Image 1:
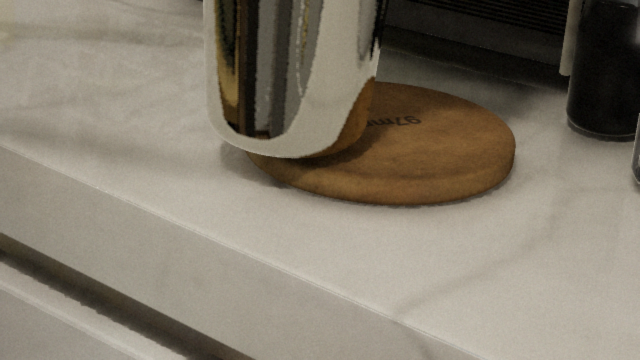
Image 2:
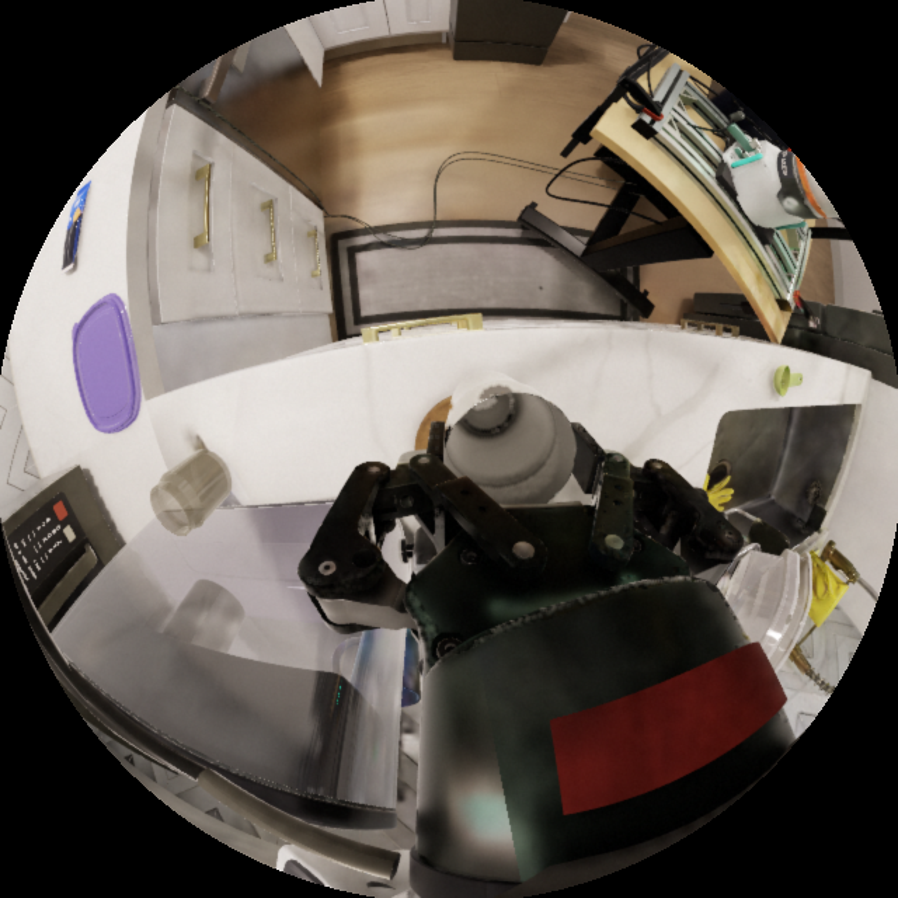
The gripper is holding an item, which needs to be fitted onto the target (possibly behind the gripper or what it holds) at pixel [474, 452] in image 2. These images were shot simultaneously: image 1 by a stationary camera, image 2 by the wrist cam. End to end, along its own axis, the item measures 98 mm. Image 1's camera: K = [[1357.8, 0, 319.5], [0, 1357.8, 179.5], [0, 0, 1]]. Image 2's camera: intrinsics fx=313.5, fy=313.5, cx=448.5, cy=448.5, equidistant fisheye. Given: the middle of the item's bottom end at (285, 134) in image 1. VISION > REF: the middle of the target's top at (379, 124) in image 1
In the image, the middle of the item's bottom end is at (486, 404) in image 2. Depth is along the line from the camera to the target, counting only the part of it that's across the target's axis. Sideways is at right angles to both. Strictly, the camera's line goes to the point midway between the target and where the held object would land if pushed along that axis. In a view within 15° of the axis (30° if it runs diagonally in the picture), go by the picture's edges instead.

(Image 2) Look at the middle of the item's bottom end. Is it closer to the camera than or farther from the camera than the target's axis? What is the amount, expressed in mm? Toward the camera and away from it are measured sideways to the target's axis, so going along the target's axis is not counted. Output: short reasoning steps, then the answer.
Image 2: leading end at (486, 404), target at (474, 452)
Image 1: leading end at (285, 134), target at (379, 124)
Let g be the gap along the axis, d the offset away from image 2's camera, and s the offset to the right in image 2
s ≈ 21.8 mm
In image 2 it looks -33.2 mm out along the axis: 0.42 g + 0.9 d - 0.09 s = -33.2
In image 1 it looks -6.4 mm out along the axis: 0.93 g + 0.34 d + 0.12 s = -6.4
Solving: g = 3.6 mm, d = -36.4 mm
=> 36.4 mm closer
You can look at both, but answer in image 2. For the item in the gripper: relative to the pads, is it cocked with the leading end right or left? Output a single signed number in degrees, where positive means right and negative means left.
-1
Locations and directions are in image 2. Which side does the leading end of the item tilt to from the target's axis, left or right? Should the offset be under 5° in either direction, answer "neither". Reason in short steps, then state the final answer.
Leading end at (486, 404)
50 mm back along its center line: (496, 426)
If it were straight, that would be at (497, 425)
The difference has a component of 1.2 px left
At about 1.59 px/mm, that's 1.2 / 1.59 = 0.8 mm
Its tail end leans asin(0.8 / 50) = 1° that way, so its leading end points right
=> neither
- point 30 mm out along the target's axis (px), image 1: (386, 46)
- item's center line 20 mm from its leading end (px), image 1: (289, 80)
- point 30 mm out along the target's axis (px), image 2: (479, 468)
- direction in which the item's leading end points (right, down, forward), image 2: [-0.02, -0.40, 0.91]
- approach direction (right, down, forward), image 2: [-0.03, -0.39, 0.92]
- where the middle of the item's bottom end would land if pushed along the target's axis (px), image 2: (485, 403)
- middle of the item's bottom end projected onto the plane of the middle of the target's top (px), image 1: (284, 143)
